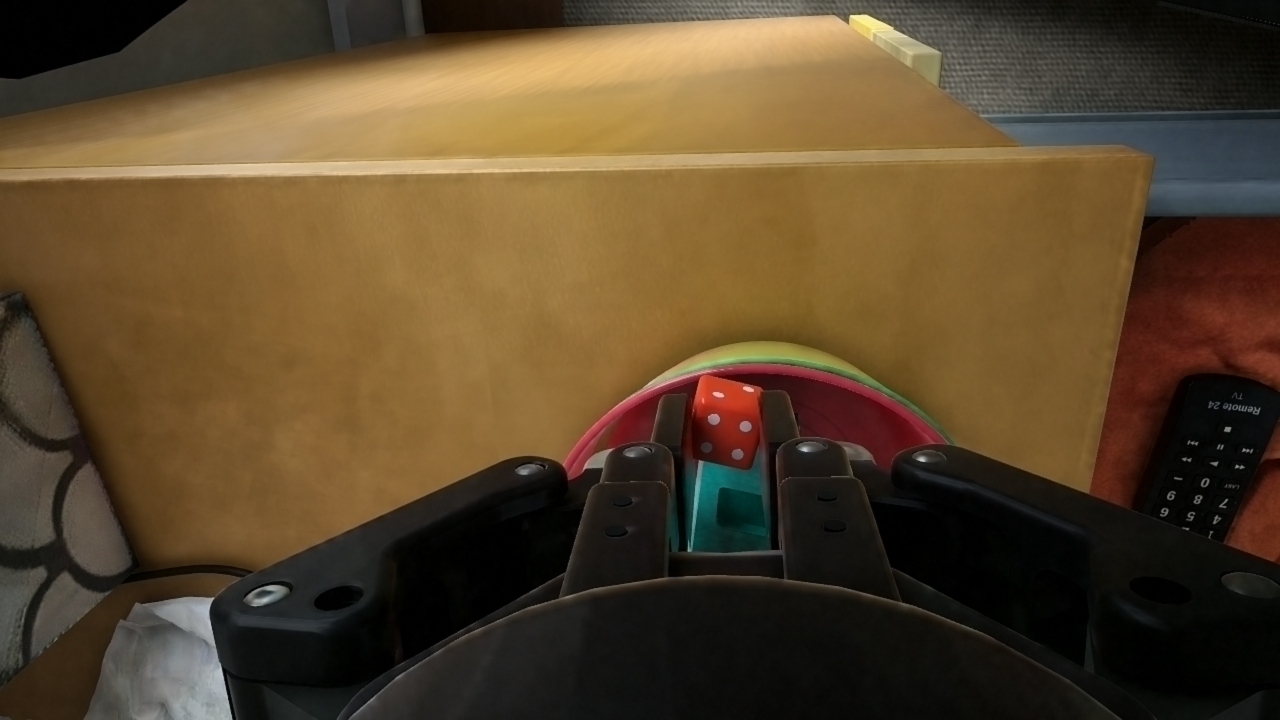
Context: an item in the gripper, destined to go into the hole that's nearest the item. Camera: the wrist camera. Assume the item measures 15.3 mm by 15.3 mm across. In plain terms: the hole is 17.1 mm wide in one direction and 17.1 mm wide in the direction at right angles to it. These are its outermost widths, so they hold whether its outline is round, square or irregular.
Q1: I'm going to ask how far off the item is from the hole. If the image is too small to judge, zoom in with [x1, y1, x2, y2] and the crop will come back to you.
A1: [600, 340, 870, 610]
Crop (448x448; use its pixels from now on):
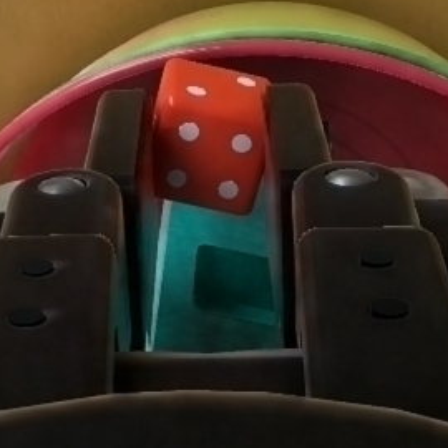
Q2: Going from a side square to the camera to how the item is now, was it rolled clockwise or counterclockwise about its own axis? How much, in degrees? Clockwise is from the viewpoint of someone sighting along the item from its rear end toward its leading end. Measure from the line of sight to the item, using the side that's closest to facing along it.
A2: 7° counterclockwise
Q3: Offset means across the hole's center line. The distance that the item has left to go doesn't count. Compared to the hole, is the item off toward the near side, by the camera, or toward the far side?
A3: Toward the near side, 3 mm.
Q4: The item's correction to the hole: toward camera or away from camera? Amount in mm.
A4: Away from camera, 3 mm.
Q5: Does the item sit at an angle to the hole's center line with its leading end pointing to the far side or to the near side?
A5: Near side
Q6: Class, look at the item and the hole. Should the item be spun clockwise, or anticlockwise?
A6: clockwise
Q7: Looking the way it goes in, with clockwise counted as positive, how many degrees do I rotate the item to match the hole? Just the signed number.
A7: +3
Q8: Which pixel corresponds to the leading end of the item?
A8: (194, 184)
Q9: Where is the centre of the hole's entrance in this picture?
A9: (252, 286)
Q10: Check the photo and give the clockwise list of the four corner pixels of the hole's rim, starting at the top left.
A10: (197, 242), (309, 266), (313, 334), (191, 307)
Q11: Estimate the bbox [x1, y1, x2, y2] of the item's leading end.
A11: [139, 148, 250, 223]
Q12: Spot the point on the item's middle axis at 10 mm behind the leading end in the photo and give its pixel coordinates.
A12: (212, 120)
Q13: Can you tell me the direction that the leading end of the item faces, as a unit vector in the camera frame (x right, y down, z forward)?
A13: [-0.20, 0.91, 0.37]
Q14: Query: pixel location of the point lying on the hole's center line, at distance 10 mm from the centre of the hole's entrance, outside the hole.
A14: (268, 228)
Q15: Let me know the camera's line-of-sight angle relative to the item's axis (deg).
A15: 63
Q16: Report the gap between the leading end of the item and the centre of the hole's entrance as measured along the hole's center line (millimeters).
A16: 16
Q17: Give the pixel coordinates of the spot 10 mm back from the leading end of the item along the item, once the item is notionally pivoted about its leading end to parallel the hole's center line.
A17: (209, 121)
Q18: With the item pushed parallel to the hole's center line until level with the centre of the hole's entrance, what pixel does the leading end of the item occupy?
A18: (172, 277)
